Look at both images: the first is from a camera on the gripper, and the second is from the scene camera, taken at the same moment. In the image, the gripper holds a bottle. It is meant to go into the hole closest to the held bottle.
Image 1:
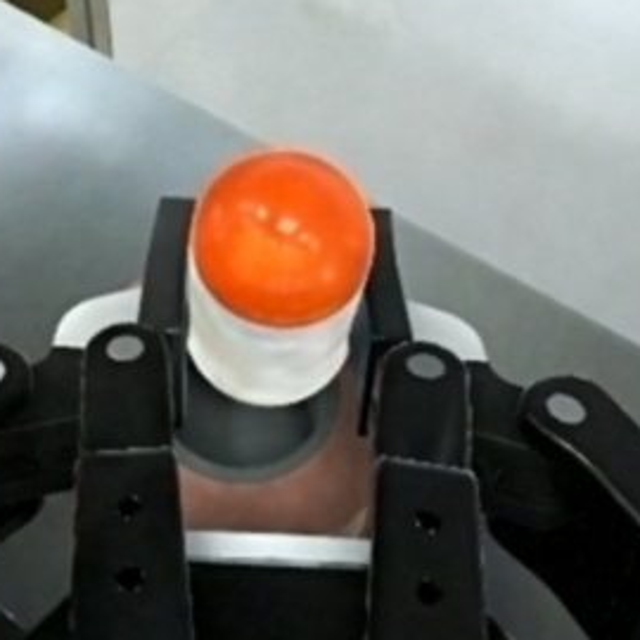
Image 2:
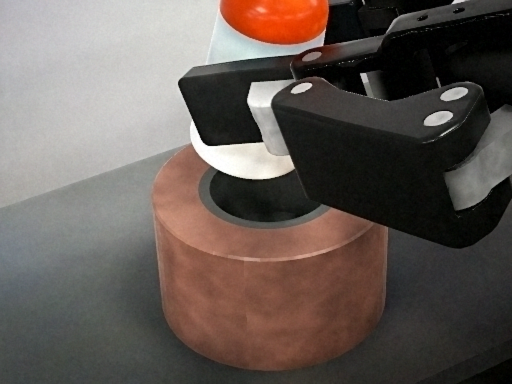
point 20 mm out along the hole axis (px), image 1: x=247, y=338
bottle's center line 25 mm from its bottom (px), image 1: x=275, y=283
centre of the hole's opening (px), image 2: x=269, y=186
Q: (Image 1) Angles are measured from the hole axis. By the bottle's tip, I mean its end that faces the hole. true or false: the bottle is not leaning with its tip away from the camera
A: false
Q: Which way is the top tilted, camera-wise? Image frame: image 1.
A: Toward the camera.
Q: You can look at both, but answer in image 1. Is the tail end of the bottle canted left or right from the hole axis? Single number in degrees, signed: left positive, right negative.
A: 0
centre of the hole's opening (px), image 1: x=241, y=384
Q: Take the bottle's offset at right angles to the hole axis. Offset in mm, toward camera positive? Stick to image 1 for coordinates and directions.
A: -9.6 mm
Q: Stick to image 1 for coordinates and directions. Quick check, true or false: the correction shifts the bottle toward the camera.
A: True
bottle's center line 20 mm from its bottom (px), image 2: x=258, y=88
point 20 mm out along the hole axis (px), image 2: x=267, y=127
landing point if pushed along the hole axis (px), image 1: x=264, y=346
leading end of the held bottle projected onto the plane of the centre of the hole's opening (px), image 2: x=249, y=170
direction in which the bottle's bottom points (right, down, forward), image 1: [-0.05, 0.45, 0.89]
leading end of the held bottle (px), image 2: x=247, y=142
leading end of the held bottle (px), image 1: x=268, y=323
